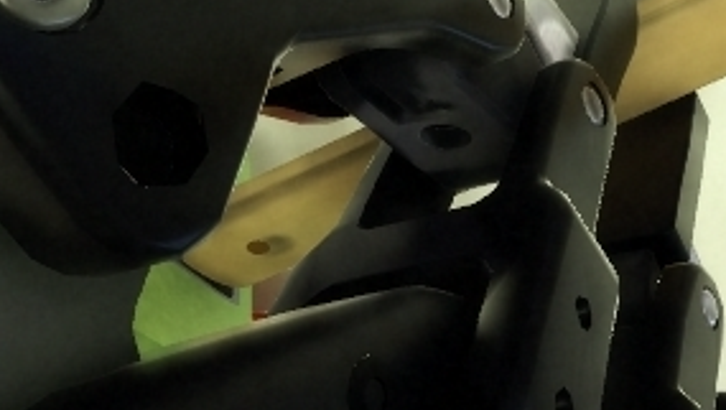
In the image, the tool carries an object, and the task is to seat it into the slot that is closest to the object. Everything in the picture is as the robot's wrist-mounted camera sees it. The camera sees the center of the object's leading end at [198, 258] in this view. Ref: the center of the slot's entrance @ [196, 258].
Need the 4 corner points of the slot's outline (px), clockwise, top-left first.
[156, 213], [233, 270], [233, 301], [153, 245]
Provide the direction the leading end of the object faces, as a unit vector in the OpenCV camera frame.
[-0.84, 0.40, 0.36]
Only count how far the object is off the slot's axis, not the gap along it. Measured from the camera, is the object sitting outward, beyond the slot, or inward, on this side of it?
Inward
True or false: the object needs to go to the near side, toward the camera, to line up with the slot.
False
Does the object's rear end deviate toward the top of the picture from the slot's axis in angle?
no
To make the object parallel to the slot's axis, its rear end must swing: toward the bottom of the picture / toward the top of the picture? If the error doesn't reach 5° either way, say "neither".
neither
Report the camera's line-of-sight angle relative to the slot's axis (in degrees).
59
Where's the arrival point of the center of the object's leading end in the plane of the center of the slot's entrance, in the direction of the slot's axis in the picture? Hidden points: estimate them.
[181, 266]
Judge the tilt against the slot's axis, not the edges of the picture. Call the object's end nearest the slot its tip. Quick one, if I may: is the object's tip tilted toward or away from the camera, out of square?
Away
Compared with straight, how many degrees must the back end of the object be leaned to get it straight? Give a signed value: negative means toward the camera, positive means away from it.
+6°
